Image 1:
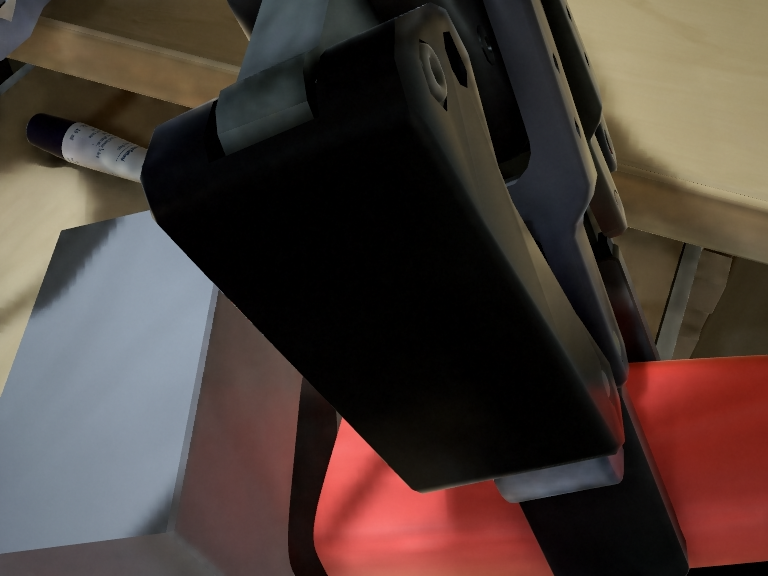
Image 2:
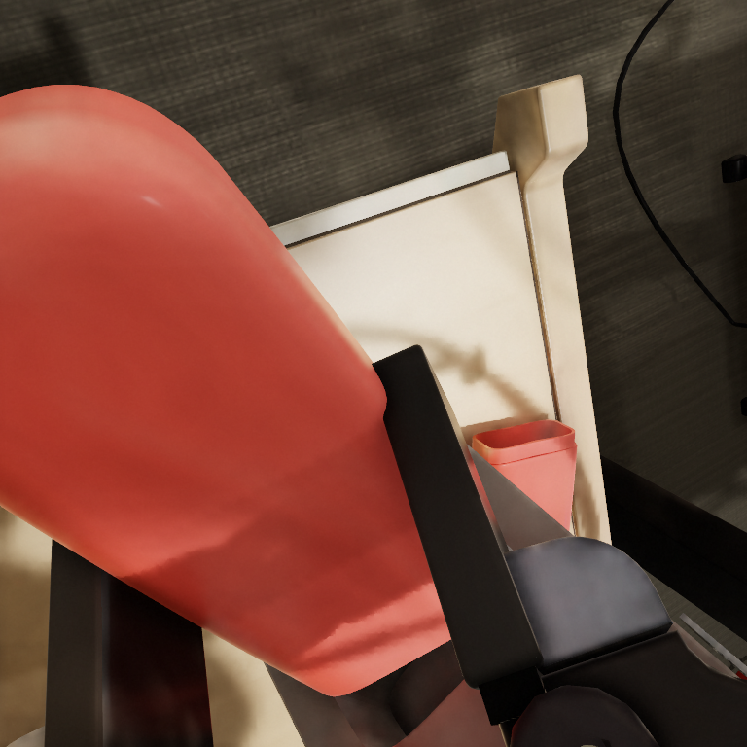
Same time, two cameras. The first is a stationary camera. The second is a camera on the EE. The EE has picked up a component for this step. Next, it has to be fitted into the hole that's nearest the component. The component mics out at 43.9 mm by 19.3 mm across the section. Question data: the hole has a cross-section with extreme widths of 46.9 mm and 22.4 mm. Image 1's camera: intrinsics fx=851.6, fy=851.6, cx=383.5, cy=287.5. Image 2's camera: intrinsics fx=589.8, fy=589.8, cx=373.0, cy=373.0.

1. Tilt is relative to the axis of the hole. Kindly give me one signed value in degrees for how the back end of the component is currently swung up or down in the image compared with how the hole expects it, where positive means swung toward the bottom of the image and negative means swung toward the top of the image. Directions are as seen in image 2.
-2°

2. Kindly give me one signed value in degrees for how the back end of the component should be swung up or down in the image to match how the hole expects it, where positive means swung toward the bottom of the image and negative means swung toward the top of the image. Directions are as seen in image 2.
+2°

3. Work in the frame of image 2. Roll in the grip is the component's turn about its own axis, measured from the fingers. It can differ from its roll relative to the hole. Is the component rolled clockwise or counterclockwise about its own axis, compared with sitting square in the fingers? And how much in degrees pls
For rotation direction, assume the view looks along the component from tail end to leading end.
Counterclockwise, 9°

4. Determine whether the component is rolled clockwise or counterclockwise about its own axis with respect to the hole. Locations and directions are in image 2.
Clockwise

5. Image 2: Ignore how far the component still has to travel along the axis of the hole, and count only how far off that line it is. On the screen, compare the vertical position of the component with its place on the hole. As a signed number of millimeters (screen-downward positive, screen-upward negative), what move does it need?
+3.3 mm

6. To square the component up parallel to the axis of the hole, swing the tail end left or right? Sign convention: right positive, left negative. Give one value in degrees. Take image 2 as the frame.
-4

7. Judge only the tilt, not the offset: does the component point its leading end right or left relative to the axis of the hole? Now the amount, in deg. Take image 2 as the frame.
Left, 4°

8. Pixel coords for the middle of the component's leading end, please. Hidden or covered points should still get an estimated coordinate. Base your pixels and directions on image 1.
x=346, y=480

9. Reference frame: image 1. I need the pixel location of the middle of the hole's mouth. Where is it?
x=315, y=474

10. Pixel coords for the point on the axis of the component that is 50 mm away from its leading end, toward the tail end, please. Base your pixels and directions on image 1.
x=593, y=462

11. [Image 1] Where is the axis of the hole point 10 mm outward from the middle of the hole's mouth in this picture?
x=361, y=468

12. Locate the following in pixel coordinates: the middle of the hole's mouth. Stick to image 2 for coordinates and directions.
x=429, y=631

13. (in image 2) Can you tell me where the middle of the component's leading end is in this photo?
x=405, y=609

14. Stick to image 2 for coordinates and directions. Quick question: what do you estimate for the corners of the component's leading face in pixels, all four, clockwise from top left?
x=300, y=618, x=478, y=516, x=526, y=598, x=325, y=711

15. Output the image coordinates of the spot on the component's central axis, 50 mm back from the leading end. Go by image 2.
x=284, y=497

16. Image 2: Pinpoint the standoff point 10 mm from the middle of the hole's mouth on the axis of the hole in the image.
x=410, y=618

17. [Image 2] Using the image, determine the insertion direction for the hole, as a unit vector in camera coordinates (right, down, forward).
[0.44, 0.56, 0.71]

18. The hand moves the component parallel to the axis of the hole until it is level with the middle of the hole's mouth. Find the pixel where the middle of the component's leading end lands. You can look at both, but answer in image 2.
x=416, y=616

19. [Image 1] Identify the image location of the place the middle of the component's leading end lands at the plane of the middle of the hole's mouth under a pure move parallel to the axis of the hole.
x=322, y=483
